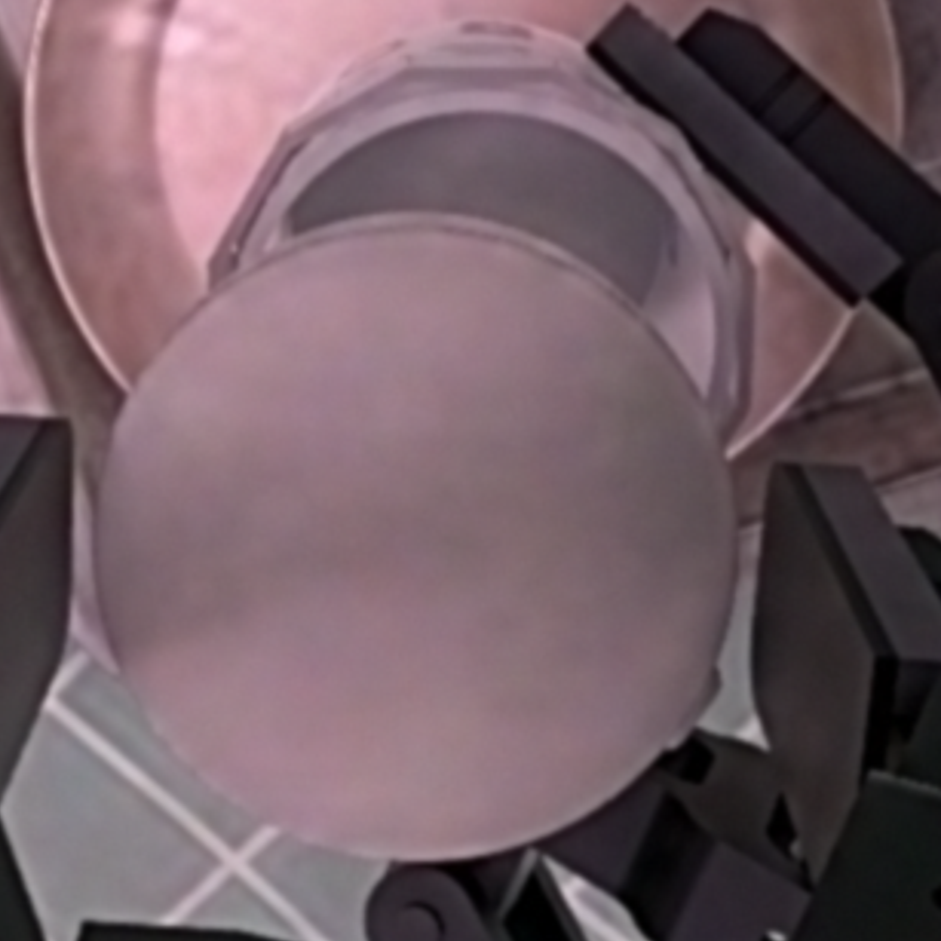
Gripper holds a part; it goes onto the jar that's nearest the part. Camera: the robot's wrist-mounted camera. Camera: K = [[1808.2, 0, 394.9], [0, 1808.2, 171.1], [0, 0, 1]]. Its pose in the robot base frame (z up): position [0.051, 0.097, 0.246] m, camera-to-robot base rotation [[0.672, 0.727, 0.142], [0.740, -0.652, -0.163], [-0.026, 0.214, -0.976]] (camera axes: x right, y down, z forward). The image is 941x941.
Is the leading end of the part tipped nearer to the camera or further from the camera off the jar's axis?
Further
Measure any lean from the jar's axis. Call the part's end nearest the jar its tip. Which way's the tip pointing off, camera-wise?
Away from the camera.
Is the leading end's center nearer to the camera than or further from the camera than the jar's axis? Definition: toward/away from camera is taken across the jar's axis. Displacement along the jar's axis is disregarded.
Further
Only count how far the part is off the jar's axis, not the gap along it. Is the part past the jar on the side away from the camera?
Yes
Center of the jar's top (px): (480, 341)
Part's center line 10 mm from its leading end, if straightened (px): (434, 575)
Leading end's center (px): (435, 525)
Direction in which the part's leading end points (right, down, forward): [0.03, -0.08, 1.00]
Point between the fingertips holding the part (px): (414, 555)
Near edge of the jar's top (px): (475, 88)
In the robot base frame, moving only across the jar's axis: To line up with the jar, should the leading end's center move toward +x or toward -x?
-x
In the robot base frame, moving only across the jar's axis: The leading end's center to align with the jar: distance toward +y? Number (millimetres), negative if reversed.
12.8
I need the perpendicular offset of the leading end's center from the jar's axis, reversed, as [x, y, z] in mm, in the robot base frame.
[-8.2, 12.8, 0.0]
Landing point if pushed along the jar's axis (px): (435, 494)
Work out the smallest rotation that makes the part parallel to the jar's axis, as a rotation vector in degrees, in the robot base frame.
[5, 6, 0]
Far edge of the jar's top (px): (485, 579)
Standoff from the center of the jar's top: 7.0 mm
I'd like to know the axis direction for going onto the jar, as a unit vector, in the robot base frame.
[0.00, 0.00, -1.00]
